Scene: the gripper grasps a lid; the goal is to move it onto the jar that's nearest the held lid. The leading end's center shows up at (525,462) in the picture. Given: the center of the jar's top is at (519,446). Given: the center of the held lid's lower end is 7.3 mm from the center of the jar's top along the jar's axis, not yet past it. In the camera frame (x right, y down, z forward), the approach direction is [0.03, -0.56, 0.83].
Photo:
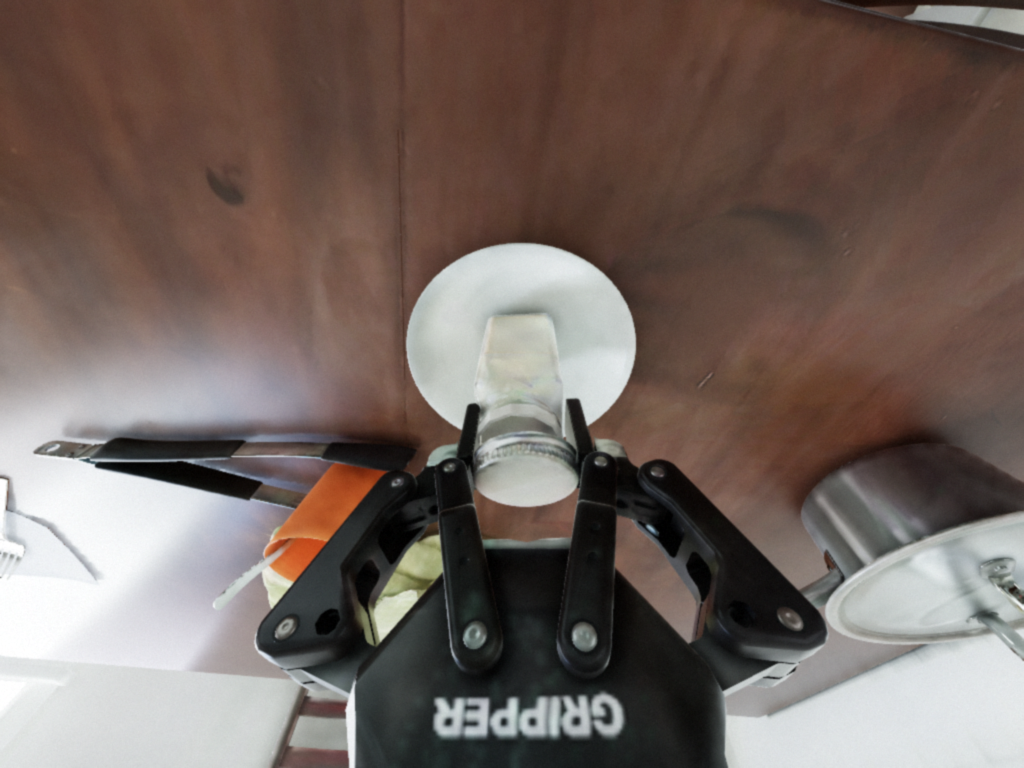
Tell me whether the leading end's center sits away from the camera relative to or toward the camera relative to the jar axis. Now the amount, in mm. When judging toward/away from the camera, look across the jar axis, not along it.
Away, 1.6 mm

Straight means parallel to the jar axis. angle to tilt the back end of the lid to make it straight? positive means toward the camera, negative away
+11°

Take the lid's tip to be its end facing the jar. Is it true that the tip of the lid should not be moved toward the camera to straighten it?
Yes

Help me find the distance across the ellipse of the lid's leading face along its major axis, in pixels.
105 px

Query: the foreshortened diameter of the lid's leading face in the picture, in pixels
58 px

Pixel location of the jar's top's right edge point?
(563,447)

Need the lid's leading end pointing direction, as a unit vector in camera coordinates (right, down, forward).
[0.02, -0.71, 0.71]

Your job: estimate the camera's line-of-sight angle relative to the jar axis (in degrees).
45°

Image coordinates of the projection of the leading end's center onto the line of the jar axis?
(519,459)

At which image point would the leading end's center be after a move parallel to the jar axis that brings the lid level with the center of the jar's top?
(525,449)
